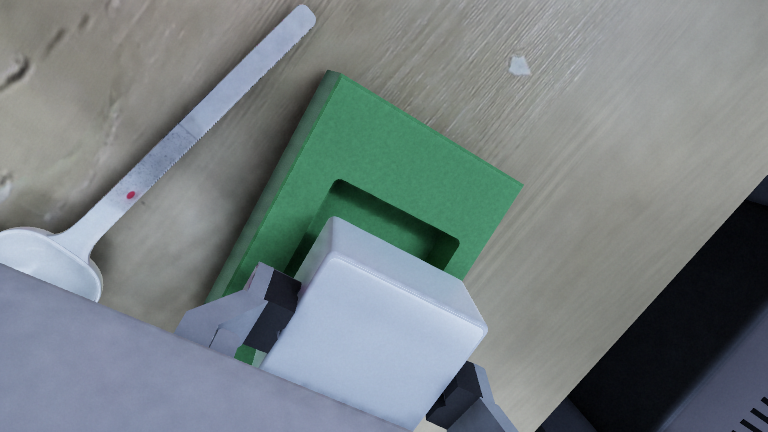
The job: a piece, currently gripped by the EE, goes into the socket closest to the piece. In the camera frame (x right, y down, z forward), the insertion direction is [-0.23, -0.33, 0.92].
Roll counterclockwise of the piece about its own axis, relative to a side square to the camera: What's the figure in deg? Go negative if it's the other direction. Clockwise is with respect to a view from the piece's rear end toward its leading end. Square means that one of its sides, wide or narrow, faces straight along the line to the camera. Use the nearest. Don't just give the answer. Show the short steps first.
Across its leading end, its midline runs from (293, 278) to (425, 339)
Square to the camera, that would run from (285, 318) to (436, 301)
So it's rolled about 35° clockwise
Answer: -35
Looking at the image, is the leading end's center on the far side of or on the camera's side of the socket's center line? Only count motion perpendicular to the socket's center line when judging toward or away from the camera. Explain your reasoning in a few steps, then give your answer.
Leading end at (361, 310), socket at (365, 273)
Gap along the axis ≈ 12.4 mm
Pushed straight in, it lands at (356, 293)
Its miss has a component of 15.3 px away from the camera
Scale that way ≈ 2.26 px/mm
Offset = 15.3 / 2.26 = 6.8 mm
Answer: Far side
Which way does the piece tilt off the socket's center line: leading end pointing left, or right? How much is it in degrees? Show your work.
Leading end at (361, 310)
20 mm back along its center line: (365, 343)
If it were straight, that would be at (373, 342)
The difference has a component of 8.1 px left
At about 3.12 px/mm, that's 8.1 / 3.12 = 2.6 mm
Its rear end leans asin(2.6 / 20) = 7° that way, so its leading end points right
Answer: Right, 7°
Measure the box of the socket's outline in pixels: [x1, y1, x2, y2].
[263, 176, 462, 355]
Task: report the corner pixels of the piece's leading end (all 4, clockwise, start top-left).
(331, 213), (465, 282), (387, 392), (257, 338)
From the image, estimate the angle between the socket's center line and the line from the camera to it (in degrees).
29°
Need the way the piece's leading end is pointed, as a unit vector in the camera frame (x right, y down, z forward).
[-0.10, -0.35, 0.93]
